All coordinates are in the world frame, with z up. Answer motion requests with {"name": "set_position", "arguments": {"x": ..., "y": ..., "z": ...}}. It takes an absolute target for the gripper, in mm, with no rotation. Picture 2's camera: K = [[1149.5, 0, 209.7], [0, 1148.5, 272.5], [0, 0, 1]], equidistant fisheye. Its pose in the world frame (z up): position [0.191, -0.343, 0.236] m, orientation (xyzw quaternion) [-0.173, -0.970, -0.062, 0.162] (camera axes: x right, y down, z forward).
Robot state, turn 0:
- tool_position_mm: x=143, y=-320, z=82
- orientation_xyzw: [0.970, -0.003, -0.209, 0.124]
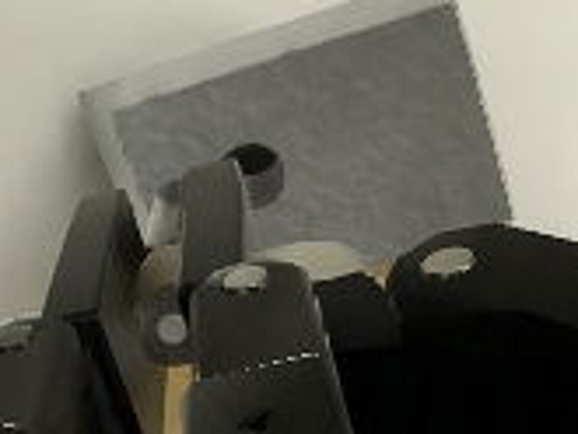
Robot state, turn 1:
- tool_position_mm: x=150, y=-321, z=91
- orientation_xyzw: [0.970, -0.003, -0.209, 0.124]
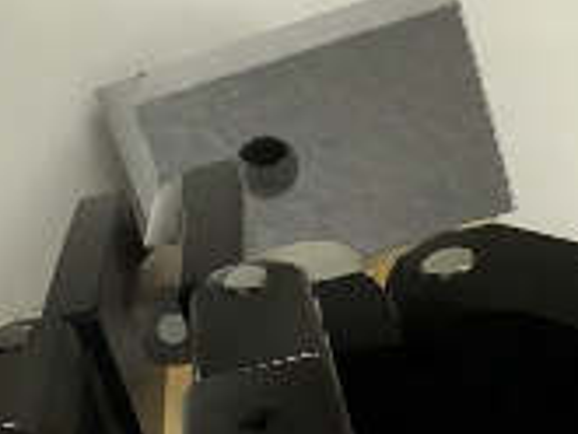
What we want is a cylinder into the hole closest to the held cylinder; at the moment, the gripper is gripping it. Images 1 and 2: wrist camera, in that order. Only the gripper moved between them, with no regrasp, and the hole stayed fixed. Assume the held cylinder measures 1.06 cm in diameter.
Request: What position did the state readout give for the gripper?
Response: x=150, y=-321, z=91
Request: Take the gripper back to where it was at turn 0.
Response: {"name": "set_position", "arguments": {"x": 143, "y": -320, "z": 82}}
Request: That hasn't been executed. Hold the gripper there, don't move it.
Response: {"name": "set_position", "arguments": {"x": 150, "y": -321, "z": 91}}
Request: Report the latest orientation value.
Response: [0.970, -0.003, -0.209, 0.124]
